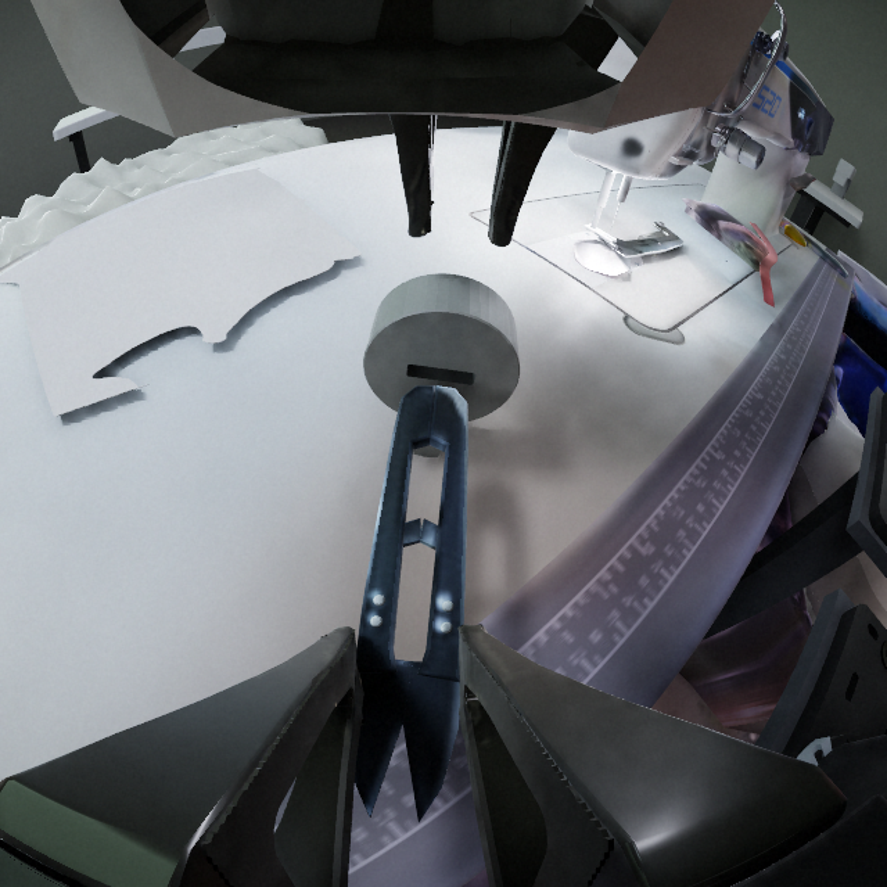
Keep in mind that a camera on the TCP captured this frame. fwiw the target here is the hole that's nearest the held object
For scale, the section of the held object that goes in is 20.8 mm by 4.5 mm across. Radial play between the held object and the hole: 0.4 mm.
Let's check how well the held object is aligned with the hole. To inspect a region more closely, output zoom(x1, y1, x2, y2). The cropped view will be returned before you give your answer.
zoom(260, 320, 570, 630)
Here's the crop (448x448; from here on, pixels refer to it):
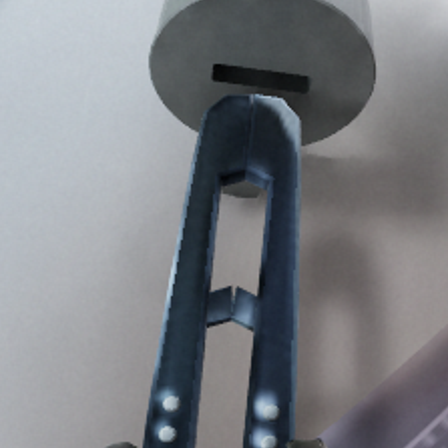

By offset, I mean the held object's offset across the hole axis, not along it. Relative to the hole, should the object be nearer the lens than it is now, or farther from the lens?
Nearer

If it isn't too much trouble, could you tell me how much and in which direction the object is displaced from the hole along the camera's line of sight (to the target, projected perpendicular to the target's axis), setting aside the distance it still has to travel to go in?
2.9 mm away from the camera

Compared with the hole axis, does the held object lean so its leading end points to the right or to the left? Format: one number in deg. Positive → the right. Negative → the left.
0

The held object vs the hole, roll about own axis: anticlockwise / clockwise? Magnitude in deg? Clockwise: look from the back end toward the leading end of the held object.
anticlockwise, 5 degrees

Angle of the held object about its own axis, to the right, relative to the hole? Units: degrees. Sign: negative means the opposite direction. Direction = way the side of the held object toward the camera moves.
-5
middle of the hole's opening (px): (261, 78)
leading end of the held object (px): (253, 100)
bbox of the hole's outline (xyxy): [210, 63, 313, 94]
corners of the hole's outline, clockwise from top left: (212, 63), (313, 76), (308, 94), (210, 80)
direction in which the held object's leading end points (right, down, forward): [0.06, -0.79, 0.61]
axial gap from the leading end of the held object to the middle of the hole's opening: 3.9 mm
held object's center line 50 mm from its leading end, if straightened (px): (234, 312)
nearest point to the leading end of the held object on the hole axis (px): (260, 91)
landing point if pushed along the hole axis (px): (254, 87)
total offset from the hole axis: 3.2 mm
